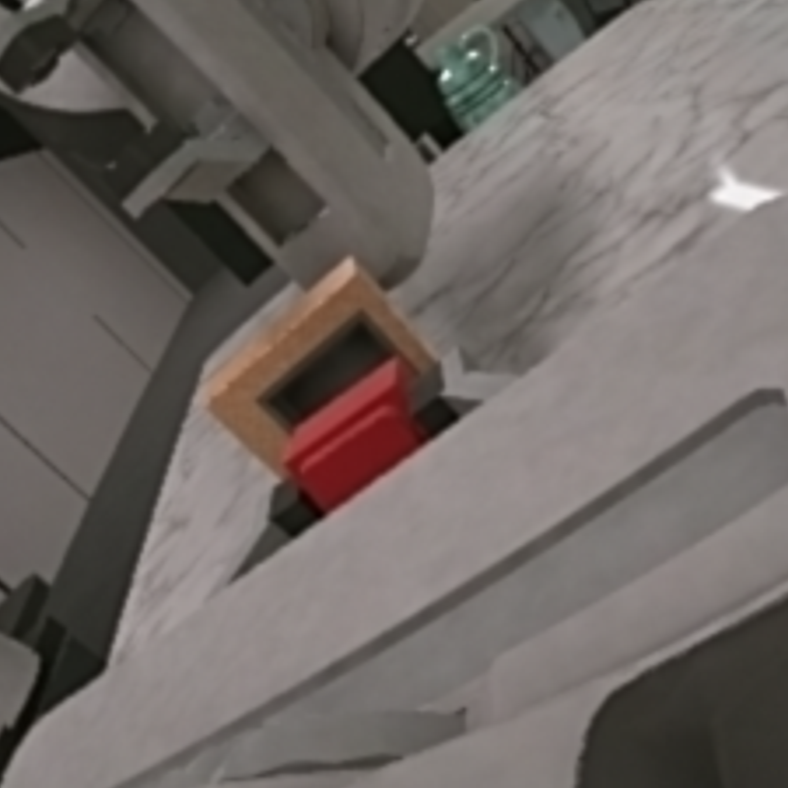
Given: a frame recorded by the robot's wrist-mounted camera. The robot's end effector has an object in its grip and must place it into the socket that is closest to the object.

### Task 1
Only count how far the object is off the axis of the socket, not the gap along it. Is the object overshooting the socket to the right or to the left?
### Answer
right
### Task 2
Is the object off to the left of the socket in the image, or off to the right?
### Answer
It's off to the right.
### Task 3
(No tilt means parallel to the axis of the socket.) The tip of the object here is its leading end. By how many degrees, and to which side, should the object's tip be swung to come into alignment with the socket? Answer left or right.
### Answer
9 degrees, left
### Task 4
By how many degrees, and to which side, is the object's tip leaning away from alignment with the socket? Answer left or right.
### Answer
9 degrees, right
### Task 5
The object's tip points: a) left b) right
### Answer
b
